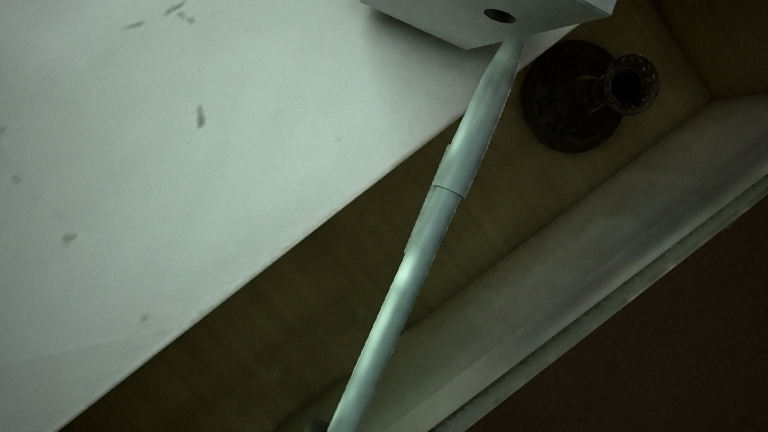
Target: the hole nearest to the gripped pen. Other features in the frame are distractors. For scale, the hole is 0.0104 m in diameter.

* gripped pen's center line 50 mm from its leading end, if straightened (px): (461, 197)
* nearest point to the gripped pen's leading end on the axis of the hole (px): (492, 36)
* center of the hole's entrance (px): (499, 16)
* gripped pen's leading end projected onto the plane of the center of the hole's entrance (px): (522, 20)
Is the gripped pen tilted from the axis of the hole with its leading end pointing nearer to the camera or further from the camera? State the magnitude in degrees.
further, 9°
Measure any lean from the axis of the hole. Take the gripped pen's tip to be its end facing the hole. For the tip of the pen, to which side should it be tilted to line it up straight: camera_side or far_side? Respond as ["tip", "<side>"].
["tip", "camera_side"]
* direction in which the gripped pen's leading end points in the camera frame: [0.41, -0.91, 0.08]
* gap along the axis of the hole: 6.6 mm
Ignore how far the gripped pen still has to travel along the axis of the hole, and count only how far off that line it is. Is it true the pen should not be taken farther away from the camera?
No
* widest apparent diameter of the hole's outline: 34 px
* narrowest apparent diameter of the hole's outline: 11 px
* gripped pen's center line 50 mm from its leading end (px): (449, 190)
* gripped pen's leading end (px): (515, 41)
